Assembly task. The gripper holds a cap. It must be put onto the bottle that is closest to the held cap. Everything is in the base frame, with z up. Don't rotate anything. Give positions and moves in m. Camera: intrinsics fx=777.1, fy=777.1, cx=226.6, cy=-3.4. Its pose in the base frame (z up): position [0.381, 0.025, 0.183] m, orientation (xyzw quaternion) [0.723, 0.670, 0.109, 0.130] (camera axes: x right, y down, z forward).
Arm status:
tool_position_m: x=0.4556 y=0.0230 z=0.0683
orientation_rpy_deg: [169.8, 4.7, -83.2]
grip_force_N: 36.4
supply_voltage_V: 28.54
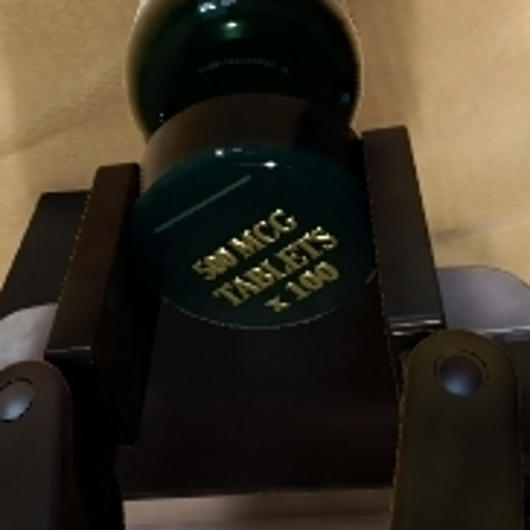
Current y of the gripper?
0.0230 m
